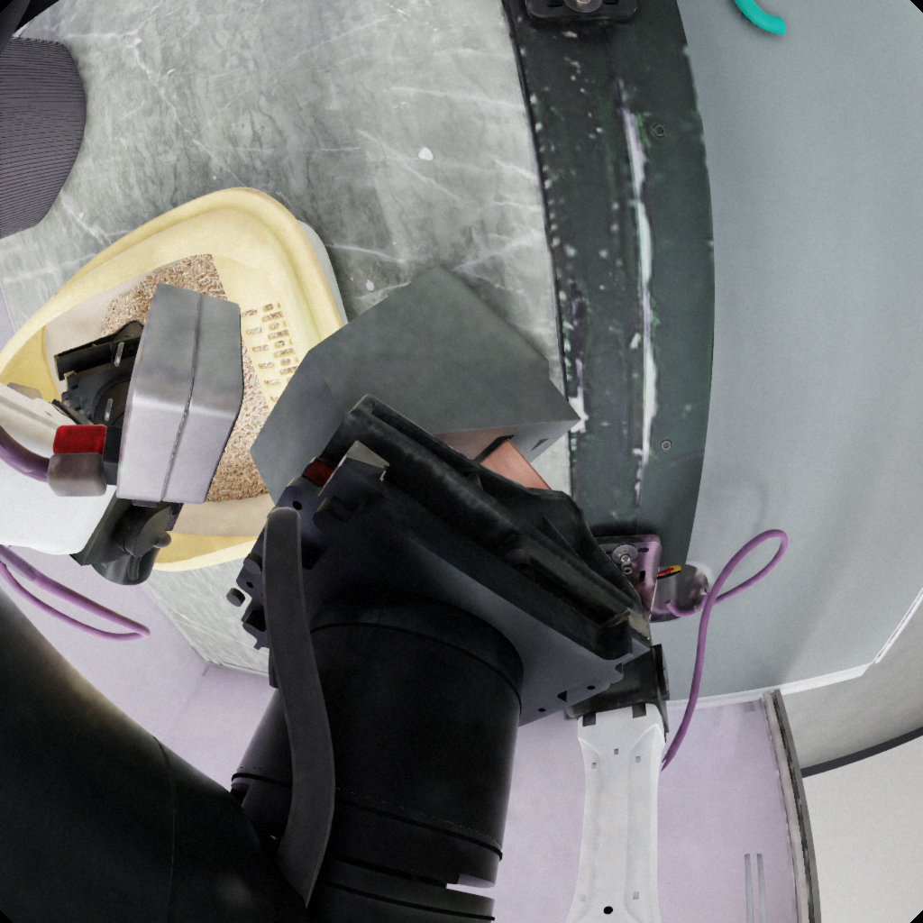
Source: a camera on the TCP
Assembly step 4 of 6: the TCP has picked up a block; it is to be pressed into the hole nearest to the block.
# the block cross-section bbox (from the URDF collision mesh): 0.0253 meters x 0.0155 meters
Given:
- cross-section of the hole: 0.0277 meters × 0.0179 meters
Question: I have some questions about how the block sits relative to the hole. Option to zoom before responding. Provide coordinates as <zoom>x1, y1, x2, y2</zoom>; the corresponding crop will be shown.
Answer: <zoom>430, 410, 540, 520</zoom>
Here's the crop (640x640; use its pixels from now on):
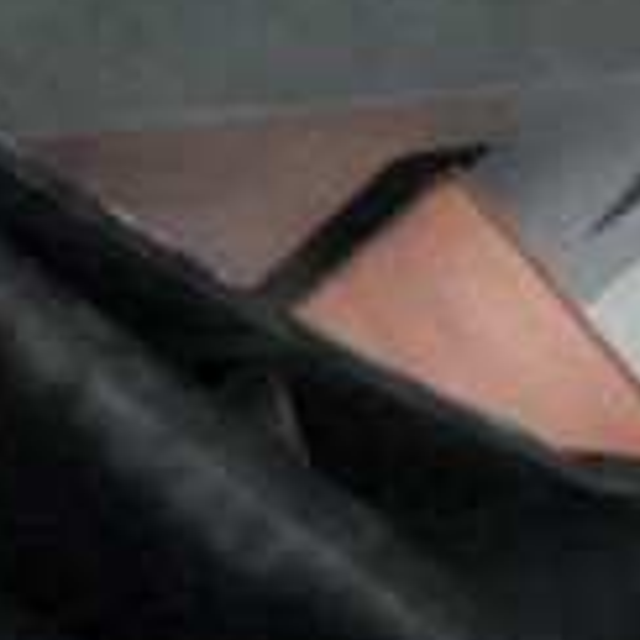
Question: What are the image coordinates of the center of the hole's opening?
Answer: [334, 253]
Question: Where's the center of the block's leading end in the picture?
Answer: [348, 275]
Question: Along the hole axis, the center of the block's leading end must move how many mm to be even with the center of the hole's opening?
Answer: 2 mm
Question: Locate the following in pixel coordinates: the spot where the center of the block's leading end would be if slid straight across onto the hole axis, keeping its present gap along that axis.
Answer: [349, 274]
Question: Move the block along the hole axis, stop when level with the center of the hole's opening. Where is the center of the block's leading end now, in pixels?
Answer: [333, 254]
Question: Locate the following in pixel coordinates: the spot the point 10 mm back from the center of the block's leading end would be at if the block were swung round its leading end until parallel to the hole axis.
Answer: [418, 374]
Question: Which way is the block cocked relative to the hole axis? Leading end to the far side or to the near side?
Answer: near side
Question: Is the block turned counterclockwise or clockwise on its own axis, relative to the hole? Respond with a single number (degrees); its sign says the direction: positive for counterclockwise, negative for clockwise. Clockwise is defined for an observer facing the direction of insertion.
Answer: -23
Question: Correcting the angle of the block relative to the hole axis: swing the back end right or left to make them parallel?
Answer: left
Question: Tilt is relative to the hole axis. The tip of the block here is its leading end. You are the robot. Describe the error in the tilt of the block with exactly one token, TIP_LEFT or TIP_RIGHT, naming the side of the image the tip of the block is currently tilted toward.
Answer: TIP_LEFT
